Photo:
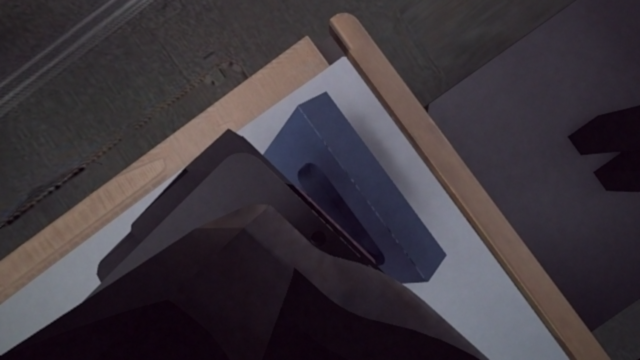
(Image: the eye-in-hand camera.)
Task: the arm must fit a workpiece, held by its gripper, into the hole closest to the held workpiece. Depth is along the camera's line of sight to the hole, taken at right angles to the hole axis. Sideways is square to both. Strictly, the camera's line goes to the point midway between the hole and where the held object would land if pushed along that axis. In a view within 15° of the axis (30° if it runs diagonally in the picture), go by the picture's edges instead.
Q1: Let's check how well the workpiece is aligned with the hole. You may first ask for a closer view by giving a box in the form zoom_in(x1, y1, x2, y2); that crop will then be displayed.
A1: zoom_in(250, 130, 430, 310)
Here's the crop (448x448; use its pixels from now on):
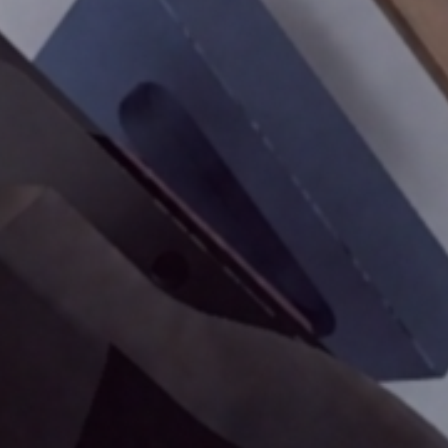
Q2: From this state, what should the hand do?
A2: Swing the workpiece's rear end 10° toward the top of the picture and 7° toward the viewer, pivoting on its leading end. Then slide it straight in.
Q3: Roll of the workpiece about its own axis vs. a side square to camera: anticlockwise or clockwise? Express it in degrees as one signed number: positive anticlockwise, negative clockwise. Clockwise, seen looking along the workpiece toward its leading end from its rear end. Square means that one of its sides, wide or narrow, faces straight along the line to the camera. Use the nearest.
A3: -12
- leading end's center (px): [200, 235]
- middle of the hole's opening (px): [221, 215]
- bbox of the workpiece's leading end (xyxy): [87, 126, 322, 331]
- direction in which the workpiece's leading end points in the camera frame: [0.59, -0.66, 0.46]
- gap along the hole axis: 8 mm
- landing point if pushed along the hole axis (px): [222, 215]
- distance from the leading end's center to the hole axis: 0 mm
